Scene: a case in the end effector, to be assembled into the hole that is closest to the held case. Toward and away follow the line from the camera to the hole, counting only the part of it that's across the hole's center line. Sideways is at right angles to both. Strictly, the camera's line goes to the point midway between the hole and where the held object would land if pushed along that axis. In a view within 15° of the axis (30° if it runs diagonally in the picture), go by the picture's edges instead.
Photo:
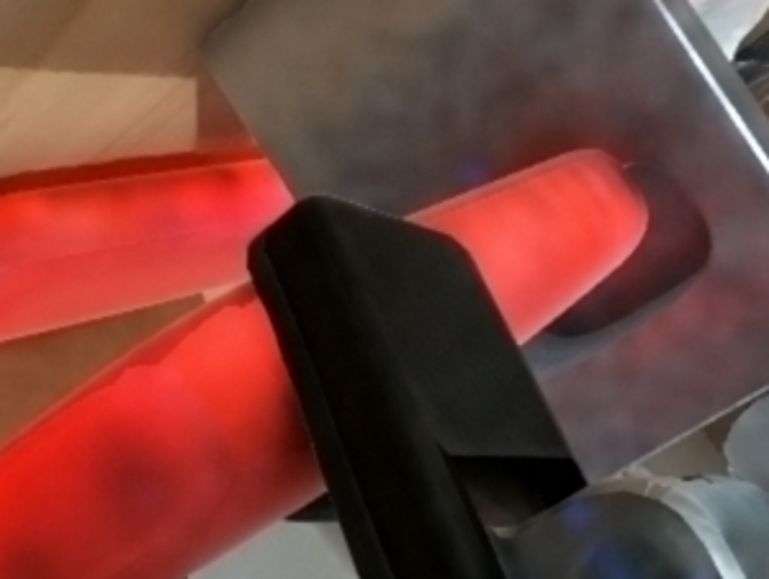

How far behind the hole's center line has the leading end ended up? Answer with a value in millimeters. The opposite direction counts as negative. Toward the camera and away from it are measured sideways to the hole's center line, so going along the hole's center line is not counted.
3.2
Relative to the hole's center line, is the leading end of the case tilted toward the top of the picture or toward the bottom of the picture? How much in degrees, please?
Up, 1 deg
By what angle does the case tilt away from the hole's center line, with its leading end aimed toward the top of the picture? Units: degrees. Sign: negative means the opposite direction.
1
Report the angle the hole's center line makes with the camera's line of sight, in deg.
17 deg
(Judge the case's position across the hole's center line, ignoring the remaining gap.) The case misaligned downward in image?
No
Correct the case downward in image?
Yes
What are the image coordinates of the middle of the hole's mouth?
[571, 279]
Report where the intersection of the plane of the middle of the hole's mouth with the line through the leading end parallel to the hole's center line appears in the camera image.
[531, 249]
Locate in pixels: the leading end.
[520, 254]
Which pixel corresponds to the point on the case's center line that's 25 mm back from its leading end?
[470, 284]
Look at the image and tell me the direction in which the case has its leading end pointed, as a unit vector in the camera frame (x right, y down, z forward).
[0.28, -0.15, 0.95]
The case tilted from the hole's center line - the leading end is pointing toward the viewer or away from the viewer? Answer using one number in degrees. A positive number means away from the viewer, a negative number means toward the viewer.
0
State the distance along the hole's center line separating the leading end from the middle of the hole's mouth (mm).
6.2 mm
